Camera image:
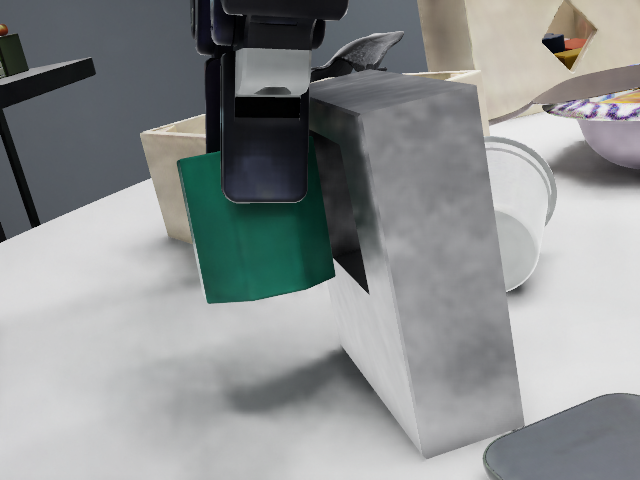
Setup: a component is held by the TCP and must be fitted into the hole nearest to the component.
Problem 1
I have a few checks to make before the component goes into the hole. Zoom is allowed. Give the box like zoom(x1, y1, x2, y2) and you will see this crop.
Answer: zoom(150, 70, 450, 370)
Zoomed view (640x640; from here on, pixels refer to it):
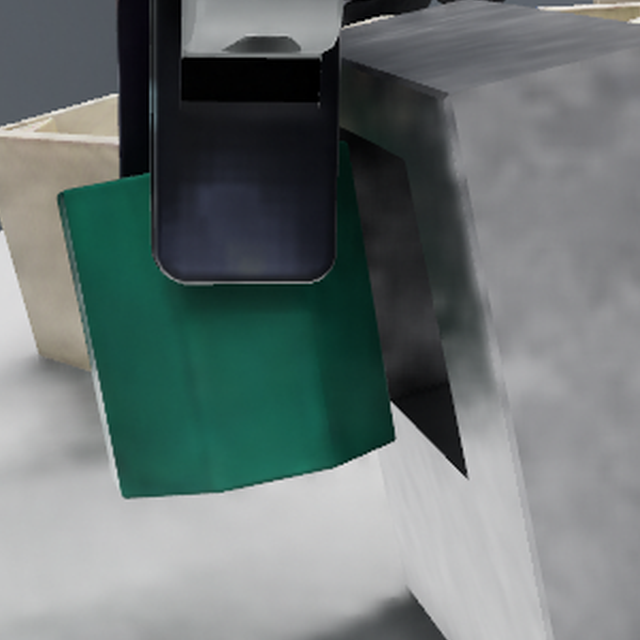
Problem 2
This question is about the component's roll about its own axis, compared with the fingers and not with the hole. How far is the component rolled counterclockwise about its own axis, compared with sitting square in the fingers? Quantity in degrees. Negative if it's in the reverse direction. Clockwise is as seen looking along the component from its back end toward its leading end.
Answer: 6.5
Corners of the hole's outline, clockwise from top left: (328, 120), (404, 158), (469, 481), (387, 398)
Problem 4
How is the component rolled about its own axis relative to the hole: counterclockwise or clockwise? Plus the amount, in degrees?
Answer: 10.8° counterclockwise
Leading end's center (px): (360, 290)
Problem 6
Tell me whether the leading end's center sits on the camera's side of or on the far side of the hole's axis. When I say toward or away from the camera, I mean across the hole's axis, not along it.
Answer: Far side
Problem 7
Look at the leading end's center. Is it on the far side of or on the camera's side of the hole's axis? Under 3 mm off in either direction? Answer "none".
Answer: Far side
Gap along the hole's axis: 2.6 mm
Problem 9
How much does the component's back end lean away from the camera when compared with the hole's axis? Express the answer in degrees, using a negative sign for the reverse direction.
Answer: -1.5
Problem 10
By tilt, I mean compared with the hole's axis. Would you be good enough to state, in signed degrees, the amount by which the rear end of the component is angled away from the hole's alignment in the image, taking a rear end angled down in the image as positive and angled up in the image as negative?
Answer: -4.9°
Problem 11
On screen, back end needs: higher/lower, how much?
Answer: Lower, 4.9°
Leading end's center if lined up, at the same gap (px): (376, 296)
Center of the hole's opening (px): (395, 291)
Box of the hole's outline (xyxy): [328, 120, 469, 481]
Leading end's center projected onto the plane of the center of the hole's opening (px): (378, 285)
